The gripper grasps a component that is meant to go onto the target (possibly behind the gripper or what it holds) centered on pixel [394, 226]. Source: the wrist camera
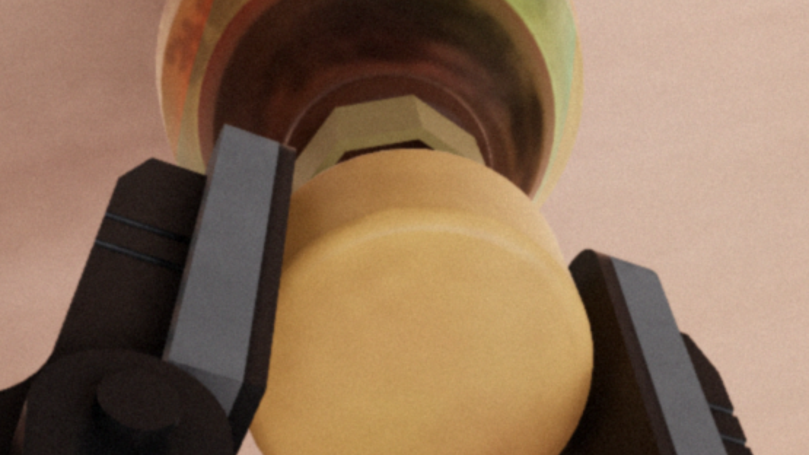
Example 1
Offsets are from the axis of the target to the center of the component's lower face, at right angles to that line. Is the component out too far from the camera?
No

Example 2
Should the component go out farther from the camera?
Yes

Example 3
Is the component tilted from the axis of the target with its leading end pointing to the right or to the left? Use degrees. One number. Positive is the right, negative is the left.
-0.8

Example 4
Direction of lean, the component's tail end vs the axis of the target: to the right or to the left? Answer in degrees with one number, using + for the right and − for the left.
0.8
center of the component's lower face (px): x=404, y=297
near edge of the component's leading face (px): x=377, y=146
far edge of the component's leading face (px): x=429, y=434
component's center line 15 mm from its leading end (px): x=420, y=372
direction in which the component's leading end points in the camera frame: [-0.11, -0.36, 0.93]
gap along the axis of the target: 29.7 mm
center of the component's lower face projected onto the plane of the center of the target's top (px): x=385, y=187
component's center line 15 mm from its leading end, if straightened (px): x=418, y=376
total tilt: 1.3°
